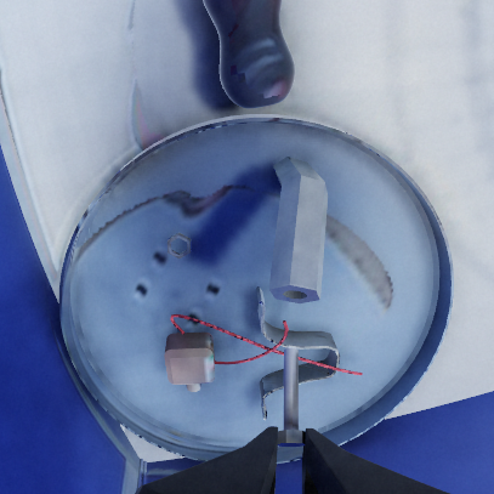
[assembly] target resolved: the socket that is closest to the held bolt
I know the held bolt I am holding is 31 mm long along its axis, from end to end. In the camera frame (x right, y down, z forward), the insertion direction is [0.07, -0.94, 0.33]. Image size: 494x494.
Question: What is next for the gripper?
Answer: Swing the held bolt's rear end 5 deg left and 7 deg to the far side, pivoting on its leading end. Then slide it straight in.
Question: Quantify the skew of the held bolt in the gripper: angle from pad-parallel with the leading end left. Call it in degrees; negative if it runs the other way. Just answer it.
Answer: 3
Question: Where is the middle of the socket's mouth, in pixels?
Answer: (295, 294)
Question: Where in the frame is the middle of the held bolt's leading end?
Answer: (291, 350)
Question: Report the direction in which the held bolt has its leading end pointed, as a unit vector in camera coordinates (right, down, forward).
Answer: [-0.02, -0.90, 0.44]
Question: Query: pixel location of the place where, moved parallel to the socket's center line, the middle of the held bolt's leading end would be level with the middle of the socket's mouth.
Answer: (296, 295)
